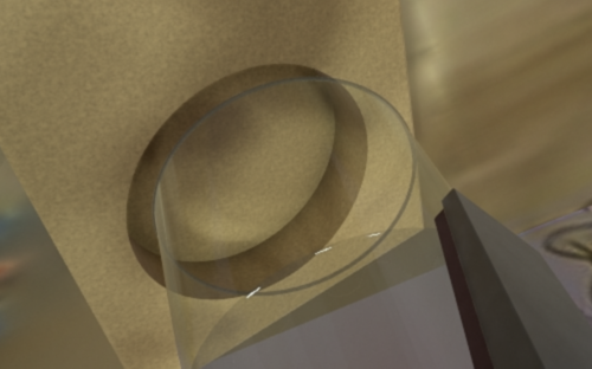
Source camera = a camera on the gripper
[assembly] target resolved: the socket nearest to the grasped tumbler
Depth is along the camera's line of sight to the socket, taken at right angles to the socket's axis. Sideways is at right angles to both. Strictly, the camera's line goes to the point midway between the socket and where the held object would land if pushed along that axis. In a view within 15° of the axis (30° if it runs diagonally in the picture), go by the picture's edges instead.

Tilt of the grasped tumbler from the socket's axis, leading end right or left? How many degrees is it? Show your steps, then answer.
Leading end at (291, 195)
50 mm back along its center line: (357, 352)
If it were straight, that would be at (409, 320)
The difference has a component of 60.5 px left
At about 5.0 px/mm, that's 60.5 / 5.0 = 12.1 mm
Its tail end leans asin(12.1 / 50) = 14° that way, so its leading end points right
Answer: 14 degrees right
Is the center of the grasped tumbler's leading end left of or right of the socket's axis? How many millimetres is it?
5.0 mm right
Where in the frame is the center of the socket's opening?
(259, 188)
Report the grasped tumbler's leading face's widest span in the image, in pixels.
273
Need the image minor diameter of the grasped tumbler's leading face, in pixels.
205
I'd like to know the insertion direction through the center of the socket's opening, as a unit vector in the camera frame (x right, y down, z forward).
[-0.49, -0.36, 0.79]
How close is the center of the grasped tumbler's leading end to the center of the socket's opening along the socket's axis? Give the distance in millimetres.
10.2 mm
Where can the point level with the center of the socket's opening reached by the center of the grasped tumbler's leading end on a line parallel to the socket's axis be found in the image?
(273, 177)
